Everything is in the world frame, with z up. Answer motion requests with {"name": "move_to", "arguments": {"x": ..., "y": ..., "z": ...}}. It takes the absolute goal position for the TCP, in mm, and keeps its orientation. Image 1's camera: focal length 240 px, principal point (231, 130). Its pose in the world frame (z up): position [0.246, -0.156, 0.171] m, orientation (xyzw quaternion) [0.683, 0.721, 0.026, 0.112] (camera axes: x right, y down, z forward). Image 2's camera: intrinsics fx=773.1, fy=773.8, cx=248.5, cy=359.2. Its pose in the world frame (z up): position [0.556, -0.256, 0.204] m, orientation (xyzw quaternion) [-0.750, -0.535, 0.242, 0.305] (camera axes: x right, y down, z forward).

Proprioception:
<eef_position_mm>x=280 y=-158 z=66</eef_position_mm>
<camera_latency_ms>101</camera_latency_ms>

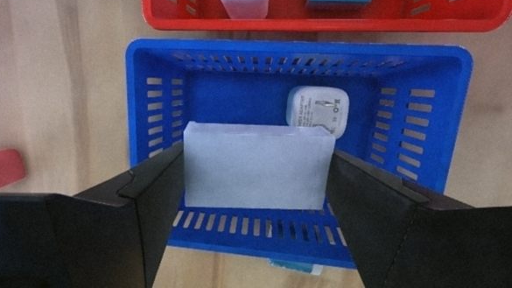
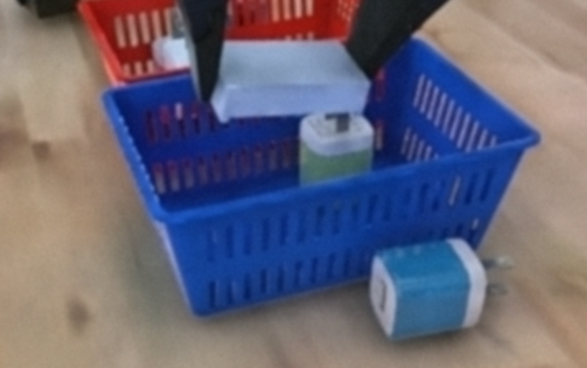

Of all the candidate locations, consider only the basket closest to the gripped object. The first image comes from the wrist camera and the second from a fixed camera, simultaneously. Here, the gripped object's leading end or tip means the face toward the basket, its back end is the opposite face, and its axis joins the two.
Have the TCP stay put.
{"name": "move_to", "arguments": {"x": 280, "y": -158, "z": 66}}
